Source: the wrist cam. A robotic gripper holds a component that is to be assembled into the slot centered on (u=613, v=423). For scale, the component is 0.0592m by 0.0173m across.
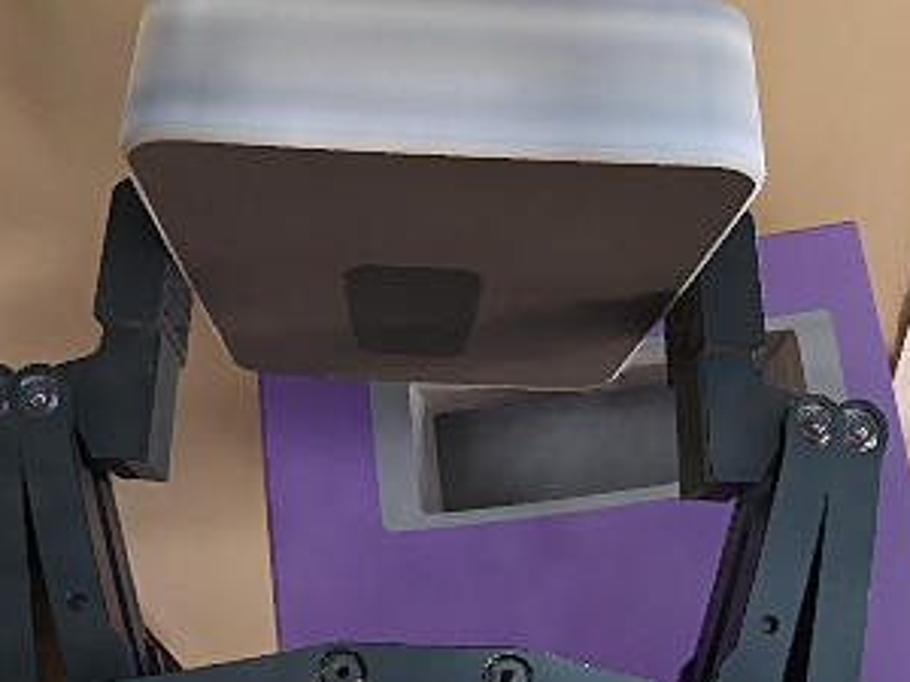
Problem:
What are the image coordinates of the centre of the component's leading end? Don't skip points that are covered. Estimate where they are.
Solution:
[424, 332]
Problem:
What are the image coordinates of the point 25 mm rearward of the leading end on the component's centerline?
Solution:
[428, 284]
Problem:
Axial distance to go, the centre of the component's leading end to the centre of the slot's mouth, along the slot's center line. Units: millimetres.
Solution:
Hard to tell when looking along the axis: about 0 to 16 mm. A look from the side would settle it.
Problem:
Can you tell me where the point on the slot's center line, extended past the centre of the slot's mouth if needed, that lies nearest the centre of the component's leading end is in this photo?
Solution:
[615, 418]
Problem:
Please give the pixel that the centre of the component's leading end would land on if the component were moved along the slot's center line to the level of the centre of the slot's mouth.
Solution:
[428, 339]
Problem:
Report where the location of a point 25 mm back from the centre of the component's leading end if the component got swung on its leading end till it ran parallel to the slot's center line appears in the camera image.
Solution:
[402, 291]
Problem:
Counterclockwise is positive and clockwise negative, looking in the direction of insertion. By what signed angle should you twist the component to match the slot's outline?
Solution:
+7°
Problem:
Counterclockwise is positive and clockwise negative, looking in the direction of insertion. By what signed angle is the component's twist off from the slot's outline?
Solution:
-7°
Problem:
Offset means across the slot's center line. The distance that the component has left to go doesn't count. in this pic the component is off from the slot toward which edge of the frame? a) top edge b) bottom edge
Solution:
a
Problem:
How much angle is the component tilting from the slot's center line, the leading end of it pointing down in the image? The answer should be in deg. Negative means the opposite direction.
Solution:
+3
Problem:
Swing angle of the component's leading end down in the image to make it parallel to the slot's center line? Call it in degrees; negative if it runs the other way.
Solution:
-3
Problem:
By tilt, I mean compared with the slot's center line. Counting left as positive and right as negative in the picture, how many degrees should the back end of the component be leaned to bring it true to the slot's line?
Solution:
8°
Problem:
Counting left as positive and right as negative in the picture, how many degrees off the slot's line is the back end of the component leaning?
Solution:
-8°
